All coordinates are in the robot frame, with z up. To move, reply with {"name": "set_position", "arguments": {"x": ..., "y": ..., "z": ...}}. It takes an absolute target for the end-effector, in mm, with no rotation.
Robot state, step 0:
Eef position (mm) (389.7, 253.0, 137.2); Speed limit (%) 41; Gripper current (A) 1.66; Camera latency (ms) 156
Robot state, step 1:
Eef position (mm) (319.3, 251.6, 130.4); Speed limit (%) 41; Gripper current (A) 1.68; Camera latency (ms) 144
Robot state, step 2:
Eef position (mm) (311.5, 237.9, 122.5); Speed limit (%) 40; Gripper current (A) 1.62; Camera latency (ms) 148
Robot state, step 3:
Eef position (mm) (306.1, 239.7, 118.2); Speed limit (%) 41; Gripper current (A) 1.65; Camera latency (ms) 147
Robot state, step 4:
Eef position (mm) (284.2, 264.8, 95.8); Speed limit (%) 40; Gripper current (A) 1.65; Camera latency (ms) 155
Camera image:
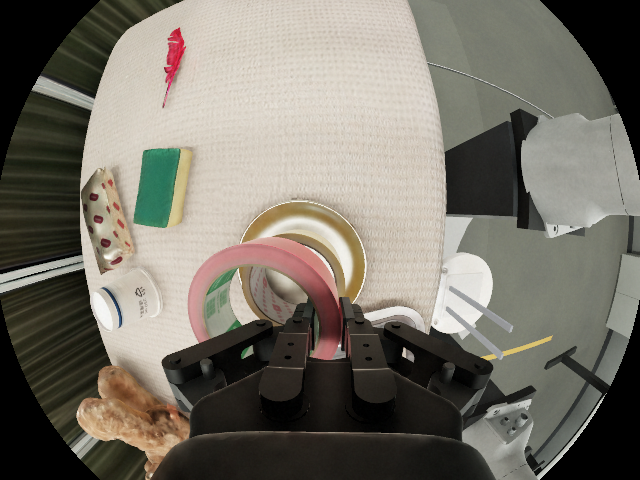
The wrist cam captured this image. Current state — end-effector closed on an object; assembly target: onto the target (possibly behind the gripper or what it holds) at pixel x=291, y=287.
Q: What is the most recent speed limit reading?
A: 40%
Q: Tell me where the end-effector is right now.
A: (284.2, 264.8, 95.8)
